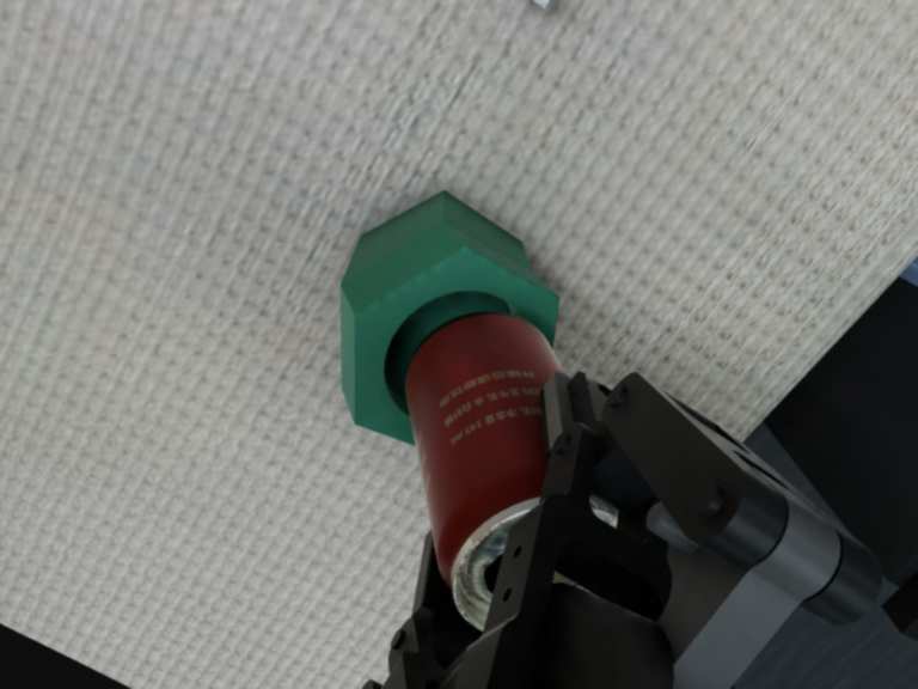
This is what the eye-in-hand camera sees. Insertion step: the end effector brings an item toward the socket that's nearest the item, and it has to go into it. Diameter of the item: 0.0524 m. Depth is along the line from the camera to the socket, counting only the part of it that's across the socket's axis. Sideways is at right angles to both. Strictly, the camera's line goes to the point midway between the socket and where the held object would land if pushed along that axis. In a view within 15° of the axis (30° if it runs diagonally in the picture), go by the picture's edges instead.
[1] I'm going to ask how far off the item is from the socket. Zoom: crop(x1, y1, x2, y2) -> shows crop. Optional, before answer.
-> crop(270, 210, 660, 600)
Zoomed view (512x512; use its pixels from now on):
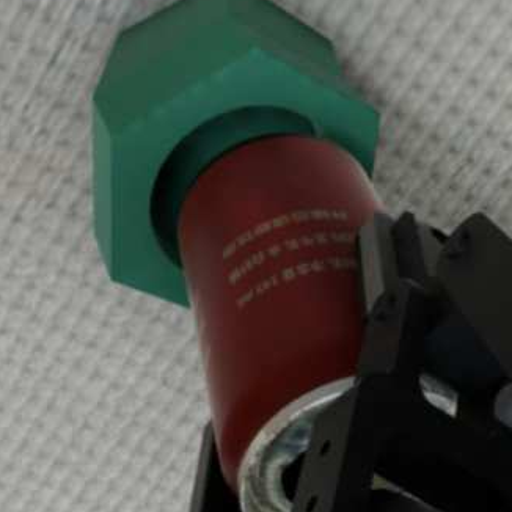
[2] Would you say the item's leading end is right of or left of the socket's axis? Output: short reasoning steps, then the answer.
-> Leading end at (275, 218), socket at (247, 197)
Gap along the axis ≈ 12.1 mm
Pushed straight in, it lands at (260, 196)
Its miss has a component of 11.3 px right
Scale that way ≈ 3.68 px/mm
Offset = 11.3 / 3.68 = 3.1 mm
So: Right
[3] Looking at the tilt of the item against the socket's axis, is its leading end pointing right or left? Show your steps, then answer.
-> Leading end at (275, 218)
50 mm back along its center line: (320, 345)
If it were straight, that would be at (354, 330)
The difference has a component of 36.4 px left
At about 4.58 px/mm, that's 36.4 / 4.58 = 7.9 mm
Its rear end leans asin(7.9 / 50) = 9° that way, so its leading end points right
So: Right
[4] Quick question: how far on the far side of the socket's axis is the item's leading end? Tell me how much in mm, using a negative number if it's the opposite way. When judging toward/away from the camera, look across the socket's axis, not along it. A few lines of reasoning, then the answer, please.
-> Leading end at (275, 218), socket at (247, 197)
Gap along the axis ≈ 12.1 mm
Pushed straight in, it lands at (260, 196)
Its miss has a component of 6.4 px away from the camera
Scale that way ≈ 3.02 px/mm
Offset = 6.4 / 3.02 = 2.1 mm
So: 2.1
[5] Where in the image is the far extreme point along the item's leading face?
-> (319, 282)
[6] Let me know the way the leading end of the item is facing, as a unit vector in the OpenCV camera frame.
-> [-0.17, -0.52, 0.84]
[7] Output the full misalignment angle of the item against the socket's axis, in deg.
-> 9°
